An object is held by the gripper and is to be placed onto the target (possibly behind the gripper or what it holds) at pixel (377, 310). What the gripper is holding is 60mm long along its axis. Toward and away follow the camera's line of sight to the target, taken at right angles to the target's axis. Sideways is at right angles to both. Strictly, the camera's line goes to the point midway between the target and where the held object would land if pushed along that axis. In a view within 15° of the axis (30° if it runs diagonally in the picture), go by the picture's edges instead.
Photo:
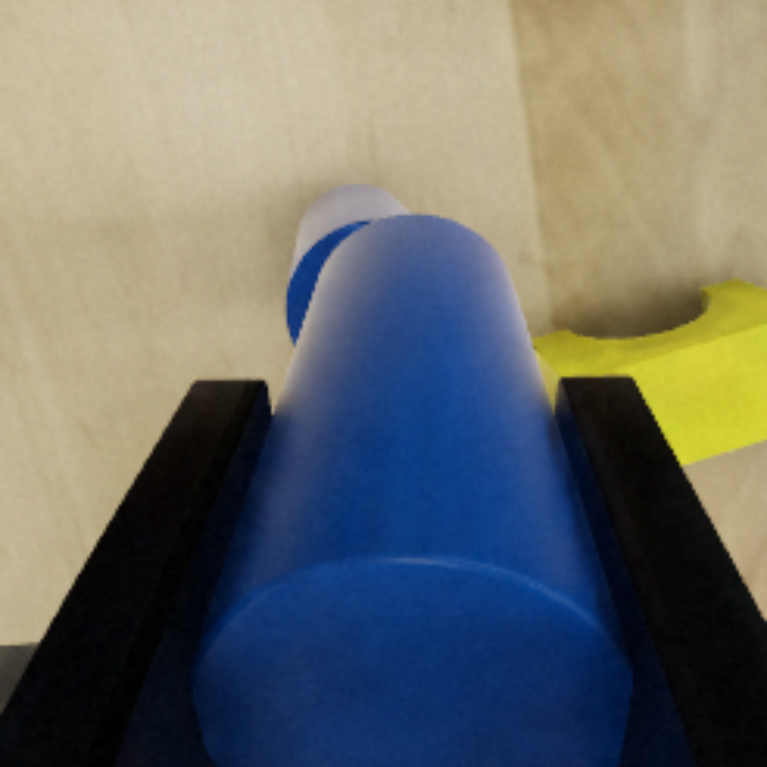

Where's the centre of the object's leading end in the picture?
(414, 306)

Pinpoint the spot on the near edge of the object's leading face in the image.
(377, 218)

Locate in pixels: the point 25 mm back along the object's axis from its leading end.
(413, 407)

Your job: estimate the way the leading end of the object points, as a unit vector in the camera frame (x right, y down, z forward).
[0.03, -0.41, 0.91]

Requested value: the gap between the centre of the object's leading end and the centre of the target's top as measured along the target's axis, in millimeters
8.9

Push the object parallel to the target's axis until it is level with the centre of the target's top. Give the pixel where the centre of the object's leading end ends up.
(406, 291)

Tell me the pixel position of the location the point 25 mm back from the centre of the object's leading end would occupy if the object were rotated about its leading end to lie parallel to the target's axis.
(446, 369)

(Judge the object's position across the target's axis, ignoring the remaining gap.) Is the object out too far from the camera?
No

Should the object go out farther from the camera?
Yes

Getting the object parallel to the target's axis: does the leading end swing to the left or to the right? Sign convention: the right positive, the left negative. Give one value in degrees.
-11.4

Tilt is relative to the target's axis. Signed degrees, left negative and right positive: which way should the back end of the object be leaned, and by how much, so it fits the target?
+11.4°

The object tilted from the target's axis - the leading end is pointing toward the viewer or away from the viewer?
Toward

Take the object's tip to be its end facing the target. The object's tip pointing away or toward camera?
toward

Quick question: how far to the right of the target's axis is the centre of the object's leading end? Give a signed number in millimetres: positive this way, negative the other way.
5.6

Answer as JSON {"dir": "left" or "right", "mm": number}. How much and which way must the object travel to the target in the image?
{"dir": "left", "mm": 5.6}

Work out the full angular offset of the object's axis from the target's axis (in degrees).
13.6
